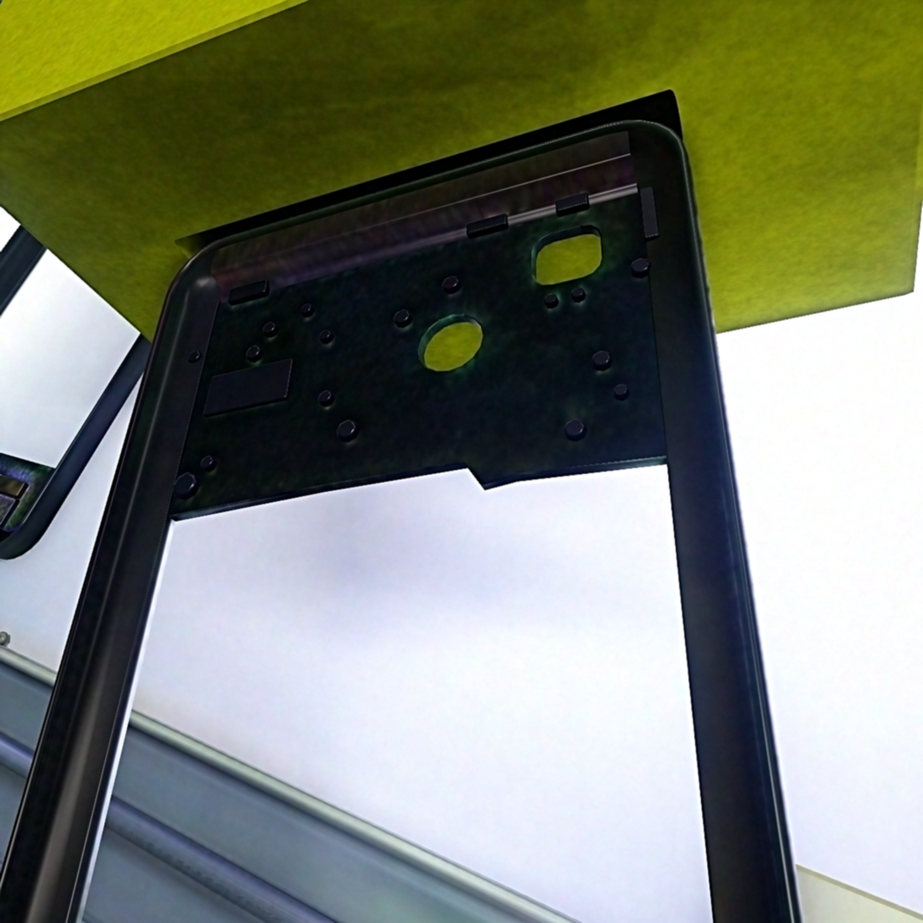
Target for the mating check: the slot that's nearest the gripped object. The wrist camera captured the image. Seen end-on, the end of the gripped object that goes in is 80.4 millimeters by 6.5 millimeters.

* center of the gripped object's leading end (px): (410, 198)
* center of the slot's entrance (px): (410, 196)
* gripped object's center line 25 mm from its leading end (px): (397, 329)
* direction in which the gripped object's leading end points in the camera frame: [0.04, -0.86, 0.51]
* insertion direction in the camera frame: [0.03, -0.86, 0.51]
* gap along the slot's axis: 6 mm
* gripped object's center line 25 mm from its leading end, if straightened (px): (399, 329)
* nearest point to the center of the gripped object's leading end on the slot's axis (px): (407, 223)
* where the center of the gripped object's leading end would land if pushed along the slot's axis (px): (412, 171)
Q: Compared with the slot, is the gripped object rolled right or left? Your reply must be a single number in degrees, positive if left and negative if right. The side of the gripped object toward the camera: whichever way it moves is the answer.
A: 0
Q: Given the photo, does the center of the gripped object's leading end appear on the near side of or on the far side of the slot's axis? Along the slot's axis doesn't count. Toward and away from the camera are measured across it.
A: near side
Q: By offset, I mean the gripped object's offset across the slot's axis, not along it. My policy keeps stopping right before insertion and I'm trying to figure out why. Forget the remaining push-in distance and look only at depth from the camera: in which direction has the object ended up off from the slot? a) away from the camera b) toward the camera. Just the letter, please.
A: b
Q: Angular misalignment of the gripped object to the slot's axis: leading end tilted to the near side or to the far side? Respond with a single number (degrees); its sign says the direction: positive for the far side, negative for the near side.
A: 0
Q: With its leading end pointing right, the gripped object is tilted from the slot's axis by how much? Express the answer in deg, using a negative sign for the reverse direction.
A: 1
